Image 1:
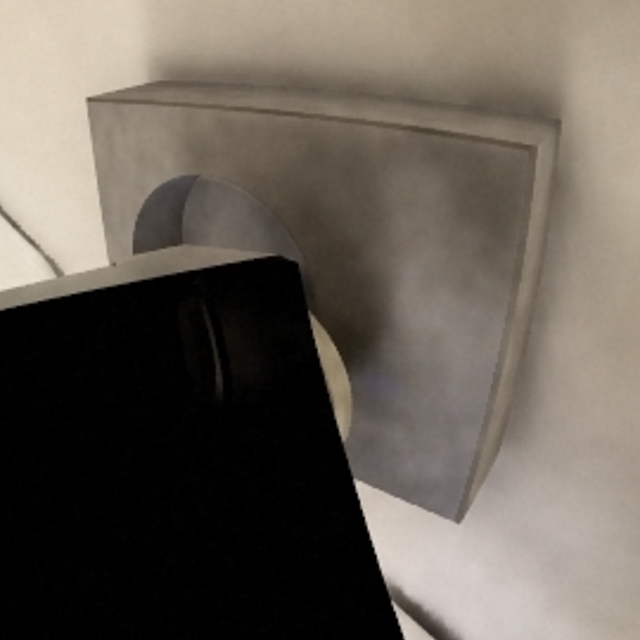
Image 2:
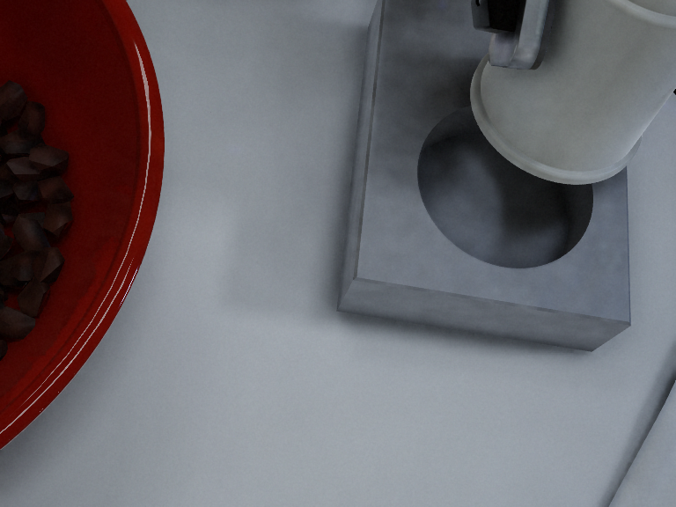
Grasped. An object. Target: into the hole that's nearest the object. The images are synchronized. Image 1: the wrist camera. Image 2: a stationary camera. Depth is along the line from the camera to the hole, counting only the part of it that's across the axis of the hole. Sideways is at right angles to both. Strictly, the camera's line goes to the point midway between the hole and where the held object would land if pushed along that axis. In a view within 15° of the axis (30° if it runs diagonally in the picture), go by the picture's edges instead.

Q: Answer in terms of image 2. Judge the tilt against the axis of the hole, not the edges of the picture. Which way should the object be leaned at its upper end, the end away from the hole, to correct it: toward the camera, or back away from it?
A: Toward the camera
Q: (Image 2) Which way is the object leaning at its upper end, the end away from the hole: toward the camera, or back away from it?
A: Back away from it
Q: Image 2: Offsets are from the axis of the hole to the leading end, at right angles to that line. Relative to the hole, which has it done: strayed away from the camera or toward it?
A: away
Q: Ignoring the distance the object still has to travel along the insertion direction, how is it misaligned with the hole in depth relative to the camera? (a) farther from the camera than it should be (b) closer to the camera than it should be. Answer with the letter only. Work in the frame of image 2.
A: a
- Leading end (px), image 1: (235, 378)
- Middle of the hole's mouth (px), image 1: (215, 289)
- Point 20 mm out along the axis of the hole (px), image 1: (145, 332)
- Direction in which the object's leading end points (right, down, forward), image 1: [0.60, -0.41, 0.69]
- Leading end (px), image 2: (554, 111)
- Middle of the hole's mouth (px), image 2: (506, 182)
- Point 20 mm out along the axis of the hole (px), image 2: (534, 145)
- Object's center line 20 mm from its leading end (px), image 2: (587, 59)
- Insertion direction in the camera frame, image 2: [-0.17, 0.38, 0.91]
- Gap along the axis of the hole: 13.6 mm
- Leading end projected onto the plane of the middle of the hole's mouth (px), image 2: (535, 137)
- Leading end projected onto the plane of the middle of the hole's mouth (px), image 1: (278, 344)
